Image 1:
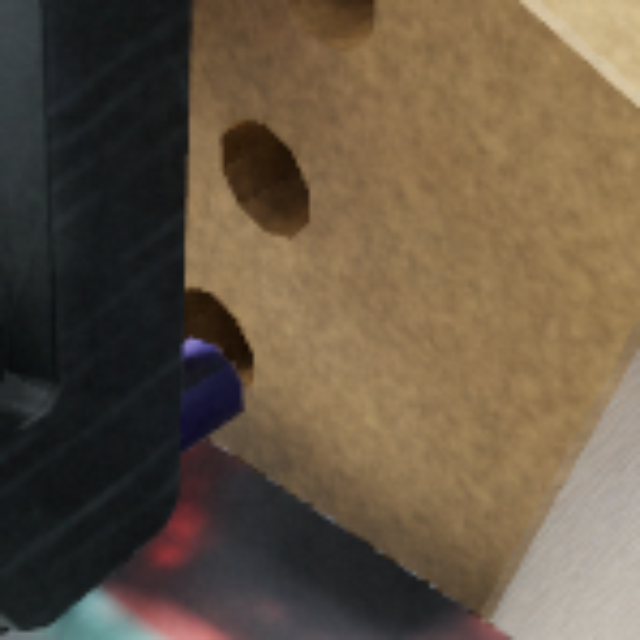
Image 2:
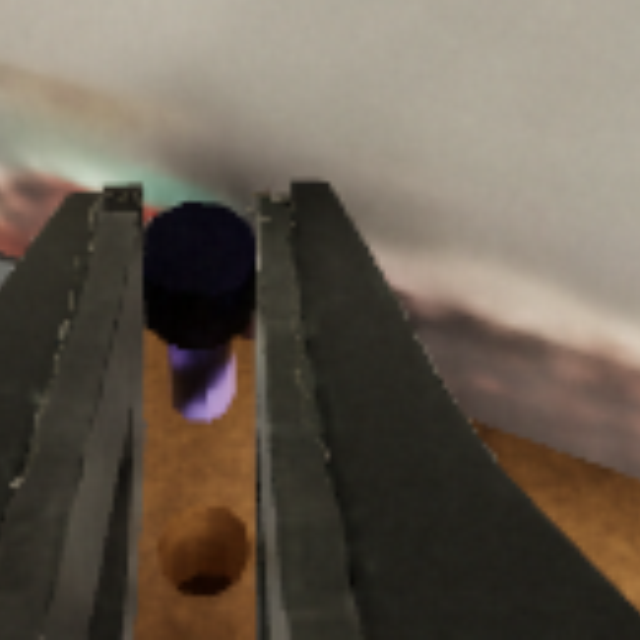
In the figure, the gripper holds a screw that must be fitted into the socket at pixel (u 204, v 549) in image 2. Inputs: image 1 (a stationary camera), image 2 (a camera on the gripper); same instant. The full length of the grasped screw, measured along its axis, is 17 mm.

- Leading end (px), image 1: x=218, y=374
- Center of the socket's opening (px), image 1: x=264, y=179
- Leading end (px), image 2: x=201, y=395
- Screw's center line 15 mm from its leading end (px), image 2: x=197, y=264
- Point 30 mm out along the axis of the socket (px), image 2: x=194, y=292
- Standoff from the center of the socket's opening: 6.8 mm
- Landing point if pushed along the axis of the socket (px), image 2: x=203, y=446
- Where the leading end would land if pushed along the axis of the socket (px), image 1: x=313, y=316

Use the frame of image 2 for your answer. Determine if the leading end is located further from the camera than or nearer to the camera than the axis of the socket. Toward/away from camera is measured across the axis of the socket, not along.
Further

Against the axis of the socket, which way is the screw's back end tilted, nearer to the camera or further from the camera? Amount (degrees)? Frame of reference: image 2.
Further, 1°

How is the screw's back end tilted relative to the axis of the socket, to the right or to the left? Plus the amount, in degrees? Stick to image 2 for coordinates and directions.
0°
